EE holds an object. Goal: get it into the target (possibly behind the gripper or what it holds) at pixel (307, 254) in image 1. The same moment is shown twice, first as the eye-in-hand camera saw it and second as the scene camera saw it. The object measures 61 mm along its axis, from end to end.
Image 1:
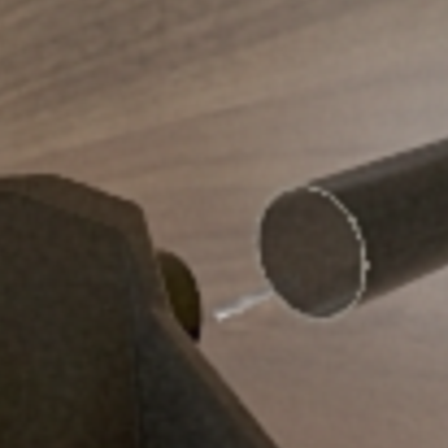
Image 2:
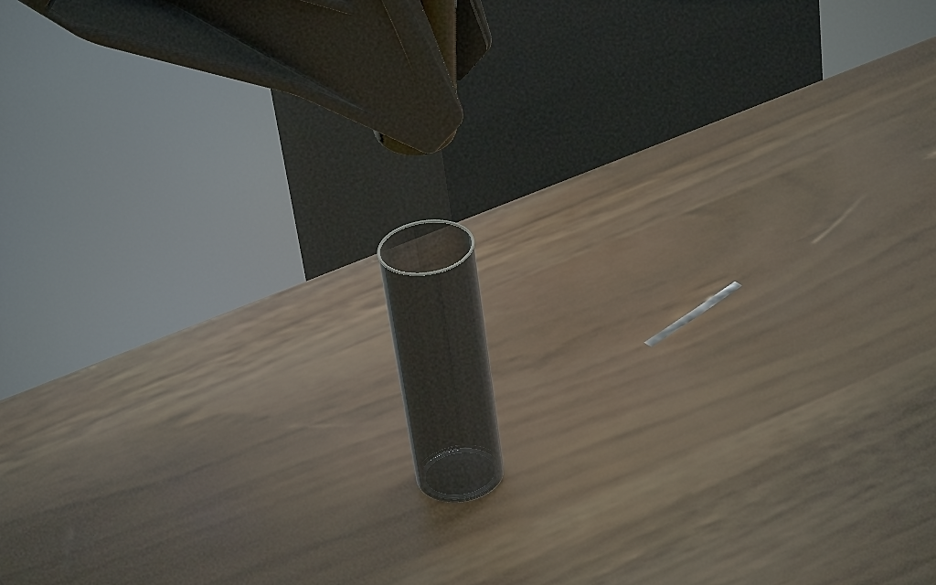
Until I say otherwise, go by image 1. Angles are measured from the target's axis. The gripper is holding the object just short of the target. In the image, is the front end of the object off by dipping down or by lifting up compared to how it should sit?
down
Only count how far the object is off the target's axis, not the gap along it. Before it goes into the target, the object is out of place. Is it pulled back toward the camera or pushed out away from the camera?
Pushed out
